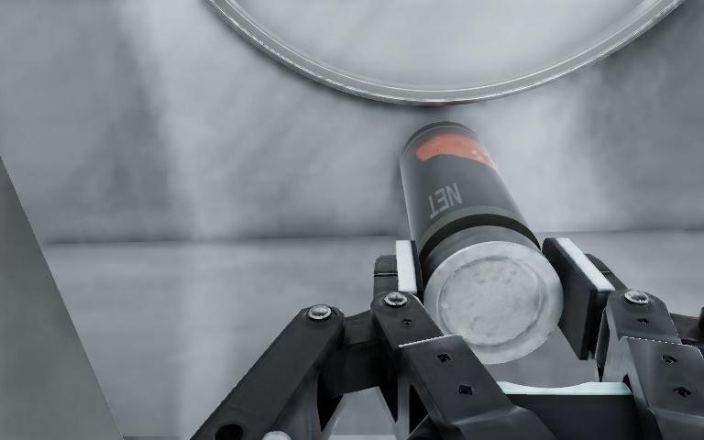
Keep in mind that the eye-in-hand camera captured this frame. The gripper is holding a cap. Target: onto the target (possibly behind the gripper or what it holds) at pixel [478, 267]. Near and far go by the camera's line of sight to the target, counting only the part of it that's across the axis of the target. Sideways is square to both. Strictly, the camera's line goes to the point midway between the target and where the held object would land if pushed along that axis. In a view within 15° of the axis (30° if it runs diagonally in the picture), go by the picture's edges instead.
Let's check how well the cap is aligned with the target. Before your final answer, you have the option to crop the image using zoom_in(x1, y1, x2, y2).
zoom_in(360, 170, 590, 400)
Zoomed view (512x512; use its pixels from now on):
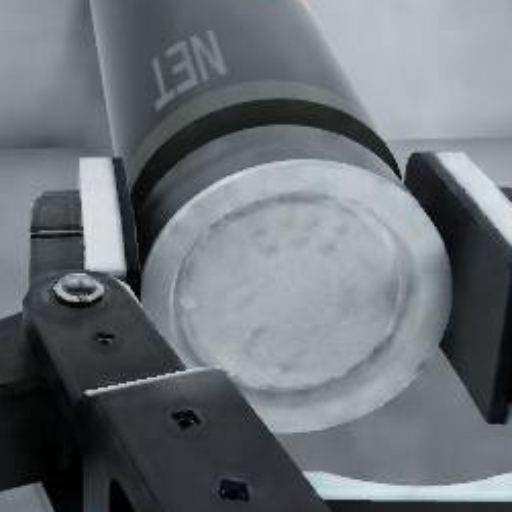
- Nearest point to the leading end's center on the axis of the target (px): (276, 255)
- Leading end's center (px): (272, 258)
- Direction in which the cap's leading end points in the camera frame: [0.04, -0.36, 0.93]
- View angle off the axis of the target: 37°

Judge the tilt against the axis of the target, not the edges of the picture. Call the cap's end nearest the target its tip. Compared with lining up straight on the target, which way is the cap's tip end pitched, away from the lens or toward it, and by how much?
Away from the lens, 9°

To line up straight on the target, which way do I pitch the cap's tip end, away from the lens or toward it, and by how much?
Toward the lens, 9°
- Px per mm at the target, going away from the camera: 5.4
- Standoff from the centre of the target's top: 9 mm

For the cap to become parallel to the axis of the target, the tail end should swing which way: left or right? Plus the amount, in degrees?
Left, 3°
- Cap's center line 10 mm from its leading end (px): (288, 294)
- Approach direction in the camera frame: [0.03, -0.51, 0.86]
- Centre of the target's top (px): (264, 217)

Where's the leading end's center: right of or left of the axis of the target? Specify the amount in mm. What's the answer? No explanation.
Left, 1 mm

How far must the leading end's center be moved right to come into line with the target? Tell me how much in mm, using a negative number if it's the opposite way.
1
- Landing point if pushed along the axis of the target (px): (260, 219)
